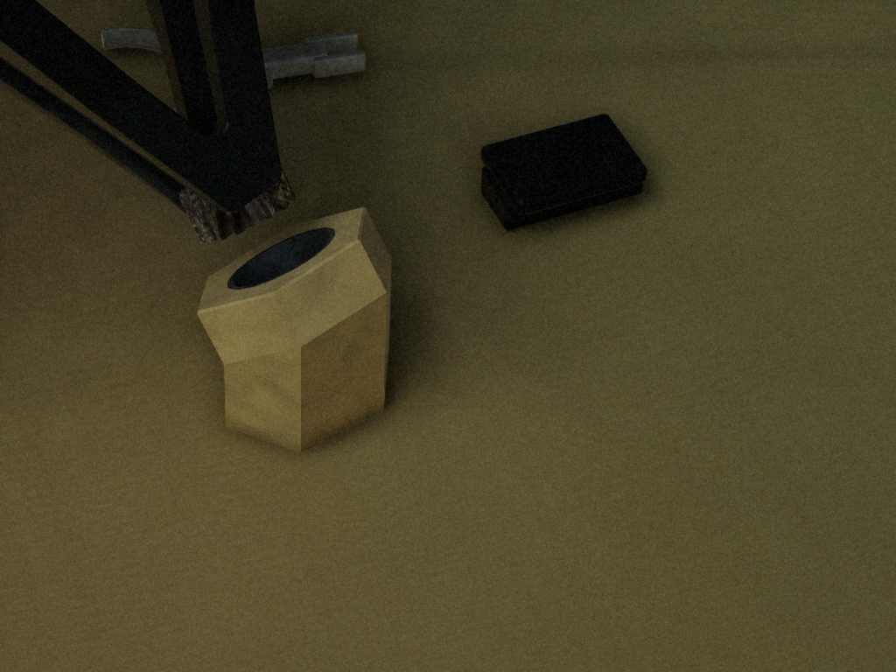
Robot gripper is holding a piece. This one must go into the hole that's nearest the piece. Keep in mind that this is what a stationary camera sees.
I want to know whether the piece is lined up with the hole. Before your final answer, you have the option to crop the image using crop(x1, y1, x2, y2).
crop(150, 140, 390, 380)
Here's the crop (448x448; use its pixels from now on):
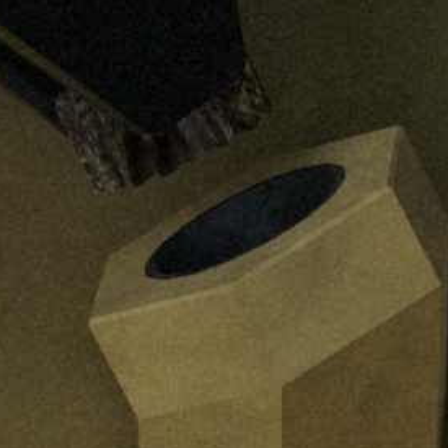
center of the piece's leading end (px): (183, 150)
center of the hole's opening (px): (244, 221)
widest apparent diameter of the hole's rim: 202 px
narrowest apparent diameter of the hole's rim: 52 px
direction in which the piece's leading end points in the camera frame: [0.42, 0.88, 0.22]
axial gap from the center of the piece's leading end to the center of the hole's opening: 8.6 mm
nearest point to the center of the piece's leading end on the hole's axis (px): (208, 150)
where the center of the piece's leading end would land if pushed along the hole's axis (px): (220, 219)
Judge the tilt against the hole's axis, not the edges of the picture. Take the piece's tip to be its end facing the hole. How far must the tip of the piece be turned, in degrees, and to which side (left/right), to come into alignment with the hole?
2 degrees, right
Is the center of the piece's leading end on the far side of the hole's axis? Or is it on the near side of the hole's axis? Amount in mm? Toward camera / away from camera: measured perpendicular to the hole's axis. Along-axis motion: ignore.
far side, 5.2 mm
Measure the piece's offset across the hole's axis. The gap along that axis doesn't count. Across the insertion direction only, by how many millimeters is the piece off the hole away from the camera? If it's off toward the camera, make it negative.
+5.2 mm
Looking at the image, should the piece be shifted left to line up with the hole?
No
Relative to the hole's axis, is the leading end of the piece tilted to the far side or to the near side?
near side
